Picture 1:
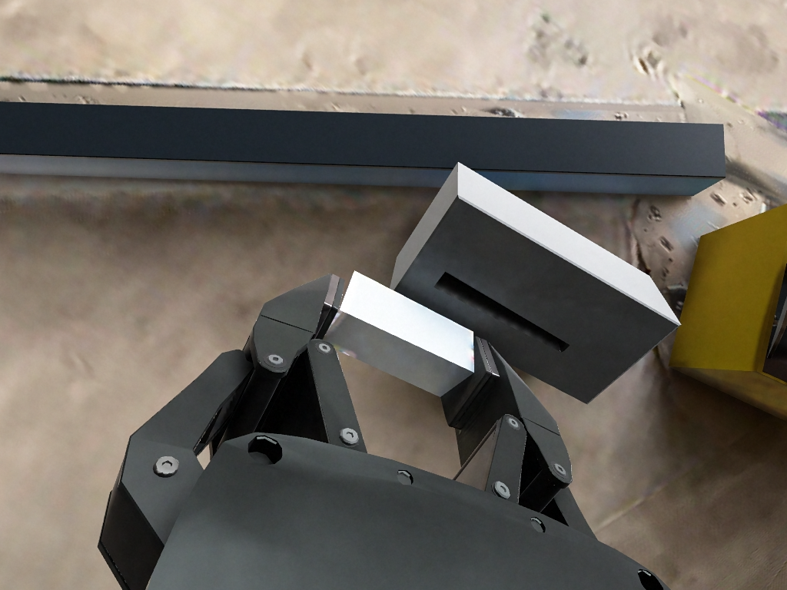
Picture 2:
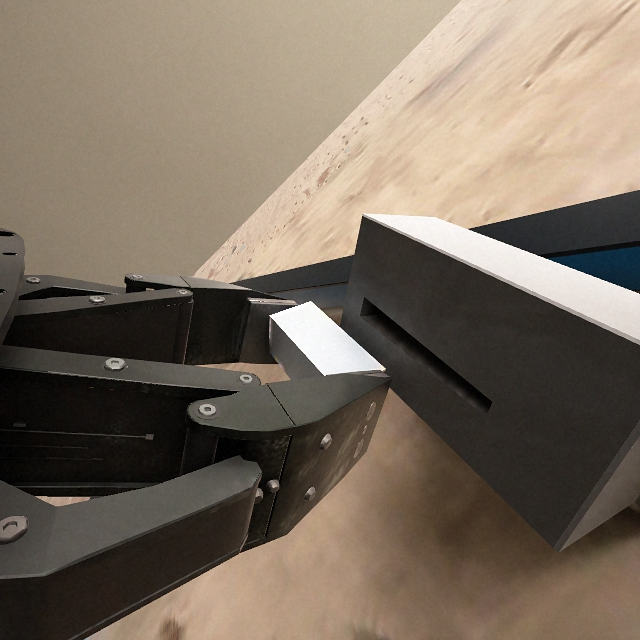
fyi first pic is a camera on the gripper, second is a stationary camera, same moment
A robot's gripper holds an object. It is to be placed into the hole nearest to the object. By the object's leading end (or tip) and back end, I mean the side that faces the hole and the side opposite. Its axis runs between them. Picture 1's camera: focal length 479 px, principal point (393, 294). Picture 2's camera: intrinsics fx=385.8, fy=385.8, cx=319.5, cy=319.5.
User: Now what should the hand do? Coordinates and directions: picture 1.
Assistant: Swing the object's back end 3 degrees to the right and 9 degrees toward the viewer, pivoting on its leading end. Move the object 30.9 mm to the right and 6.8 mm away from the viewer. Then slide it straight in.
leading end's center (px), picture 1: (415, 302)
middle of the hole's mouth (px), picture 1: (505, 313)
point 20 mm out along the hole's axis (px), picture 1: (511, 350)
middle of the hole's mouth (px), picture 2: (414, 346)
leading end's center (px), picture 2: (344, 331)
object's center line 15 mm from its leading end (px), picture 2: (306, 343)
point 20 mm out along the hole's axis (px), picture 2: (355, 355)
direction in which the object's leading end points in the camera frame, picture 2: [0.87, -0.25, 0.44]
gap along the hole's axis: 3.0 mm
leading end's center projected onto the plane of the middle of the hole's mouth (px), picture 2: (351, 330)
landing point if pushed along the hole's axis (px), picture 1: (416, 297)

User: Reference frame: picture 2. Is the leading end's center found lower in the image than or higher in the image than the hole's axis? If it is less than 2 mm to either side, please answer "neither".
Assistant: higher

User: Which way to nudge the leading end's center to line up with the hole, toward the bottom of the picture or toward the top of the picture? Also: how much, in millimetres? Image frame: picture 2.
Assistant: down, 7.6 mm
